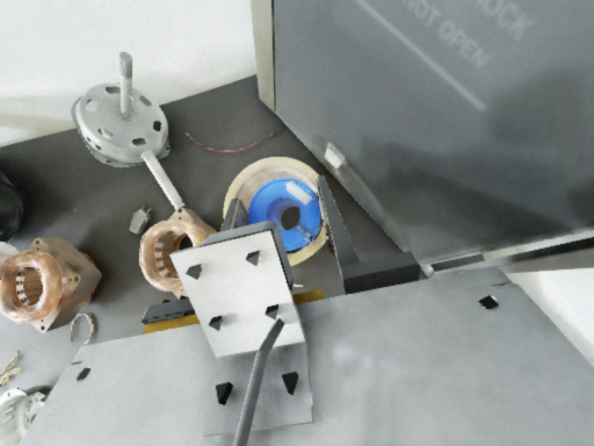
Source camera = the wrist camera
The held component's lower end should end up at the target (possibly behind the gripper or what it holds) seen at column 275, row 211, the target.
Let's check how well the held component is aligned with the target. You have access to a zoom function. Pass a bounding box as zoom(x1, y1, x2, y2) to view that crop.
zoom(180, 80, 430, 330)
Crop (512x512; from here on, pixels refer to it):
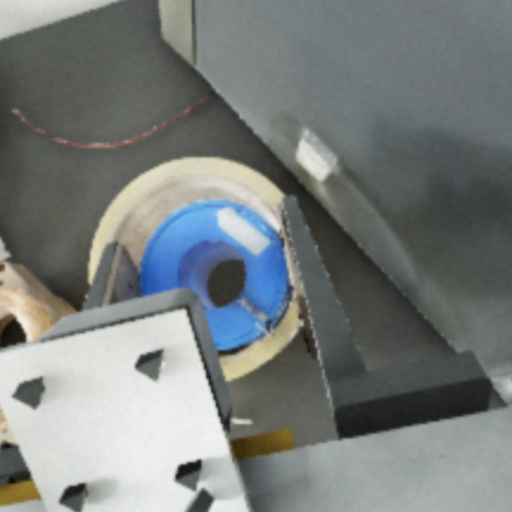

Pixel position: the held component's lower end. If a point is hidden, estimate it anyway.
(233, 286)

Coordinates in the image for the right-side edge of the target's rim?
(289, 267)

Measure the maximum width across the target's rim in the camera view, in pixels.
188 px

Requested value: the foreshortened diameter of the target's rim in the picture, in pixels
180 px

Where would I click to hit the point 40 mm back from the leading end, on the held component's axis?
(214, 275)

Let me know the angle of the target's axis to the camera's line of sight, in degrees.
15.8°

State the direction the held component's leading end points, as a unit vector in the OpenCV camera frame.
[0.15, 0.07, 0.99]

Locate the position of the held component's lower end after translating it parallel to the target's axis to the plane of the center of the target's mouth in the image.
(233, 286)

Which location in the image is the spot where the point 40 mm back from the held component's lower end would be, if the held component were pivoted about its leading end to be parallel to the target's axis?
(212, 277)

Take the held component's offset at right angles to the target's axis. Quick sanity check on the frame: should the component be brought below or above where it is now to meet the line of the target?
Above

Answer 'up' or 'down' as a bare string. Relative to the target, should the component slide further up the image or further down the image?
up
